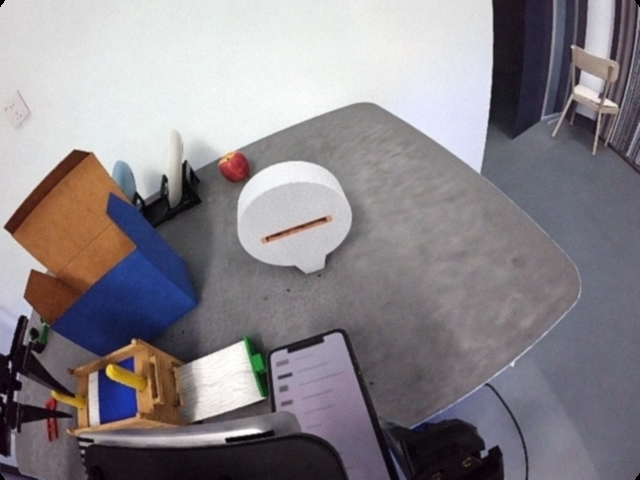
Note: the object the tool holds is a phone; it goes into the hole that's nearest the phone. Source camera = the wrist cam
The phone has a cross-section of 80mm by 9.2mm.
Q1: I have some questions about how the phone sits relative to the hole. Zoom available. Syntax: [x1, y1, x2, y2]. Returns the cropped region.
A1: [130, 160, 450, 480]
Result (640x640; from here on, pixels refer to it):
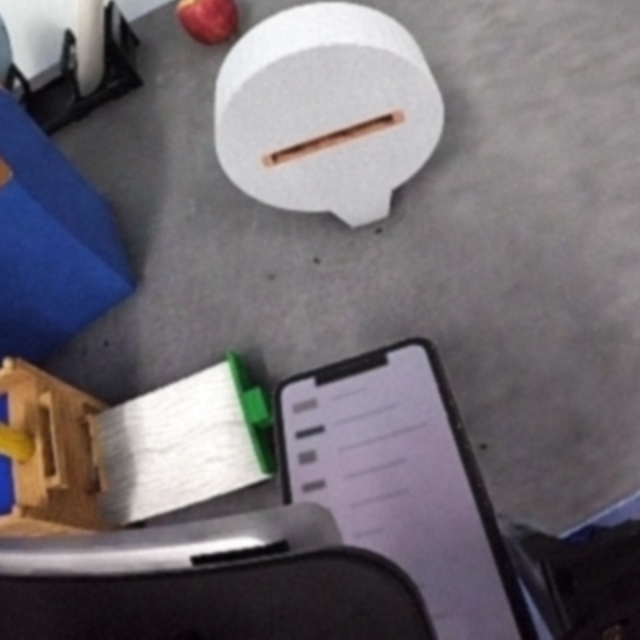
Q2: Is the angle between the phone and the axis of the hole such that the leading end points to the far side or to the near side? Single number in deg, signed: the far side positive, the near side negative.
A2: 14
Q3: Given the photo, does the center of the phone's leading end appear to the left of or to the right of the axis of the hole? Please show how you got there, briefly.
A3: Leading end at [351, 360], hole at [332, 139]
Gap along the axis ≈ 144.9 mm
Pushed straight in, it lands at [308, 142]
Its miss has a component of 24.4 px left
Scale that way ≈ 1.6 px/mm
Offset = 24.4 / 1.6 = 15.2 mm
Final answer: left
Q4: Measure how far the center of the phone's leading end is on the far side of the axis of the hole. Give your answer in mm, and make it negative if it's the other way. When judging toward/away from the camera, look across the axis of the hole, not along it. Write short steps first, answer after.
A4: Leading end at [351, 360], hole at [332, 139]
Gap along the axis ≈ 144.9 mm
Pushed straight in, it lands at [308, 142]
Its miss has a component of 1.5 px to the near side
Scale that way ≈ 1.13 px/mm
Offset = 1.5 / 1.13 = 1.3 mm
Final answer: -1.3
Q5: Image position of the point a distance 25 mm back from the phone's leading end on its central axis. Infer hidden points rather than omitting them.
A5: [360, 405]
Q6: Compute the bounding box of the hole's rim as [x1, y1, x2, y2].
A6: [271, 116, 393, 162]
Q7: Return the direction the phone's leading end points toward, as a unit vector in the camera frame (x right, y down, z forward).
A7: [-0.19, -0.53, 0.82]
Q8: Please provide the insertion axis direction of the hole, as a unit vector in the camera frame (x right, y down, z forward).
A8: [-0.22, -0.72, 0.66]
